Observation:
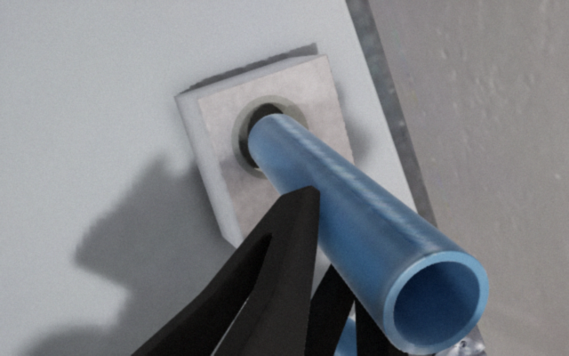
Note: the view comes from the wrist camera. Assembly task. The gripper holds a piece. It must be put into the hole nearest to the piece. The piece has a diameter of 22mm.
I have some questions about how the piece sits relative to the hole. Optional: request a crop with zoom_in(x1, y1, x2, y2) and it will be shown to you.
zoom_in(200, 0, 470, 270)
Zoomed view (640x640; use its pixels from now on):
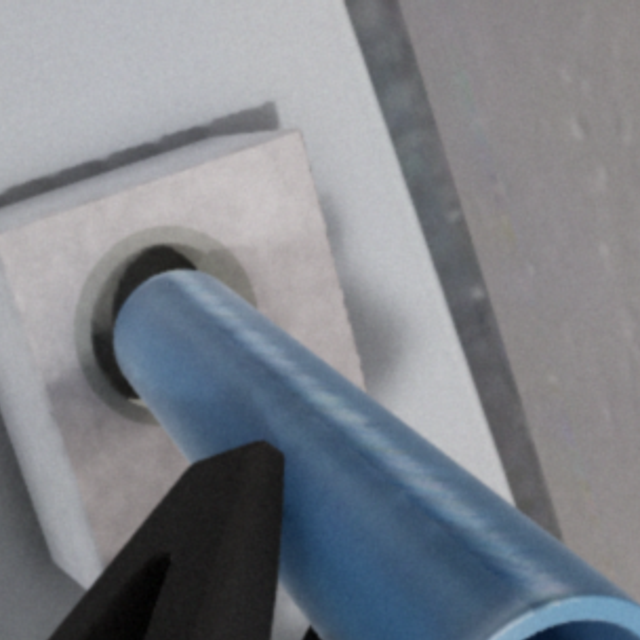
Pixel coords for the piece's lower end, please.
(179, 336)
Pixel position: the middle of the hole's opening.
(169, 327)
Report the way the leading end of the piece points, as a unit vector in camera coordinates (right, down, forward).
[-0.27, -0.32, 0.91]
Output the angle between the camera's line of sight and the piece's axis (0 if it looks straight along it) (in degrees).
21.5°
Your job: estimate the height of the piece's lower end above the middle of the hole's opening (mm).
5.4 mm
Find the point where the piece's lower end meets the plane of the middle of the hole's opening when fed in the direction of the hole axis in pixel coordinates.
(166, 333)
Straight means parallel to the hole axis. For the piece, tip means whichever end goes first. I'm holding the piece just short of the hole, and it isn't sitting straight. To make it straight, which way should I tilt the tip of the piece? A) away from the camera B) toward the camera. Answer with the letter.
B
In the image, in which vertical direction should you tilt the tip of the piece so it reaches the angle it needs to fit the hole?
Down
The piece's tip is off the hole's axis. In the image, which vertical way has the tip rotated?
Up
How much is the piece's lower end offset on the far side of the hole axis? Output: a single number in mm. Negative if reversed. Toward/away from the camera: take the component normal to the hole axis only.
-0.3
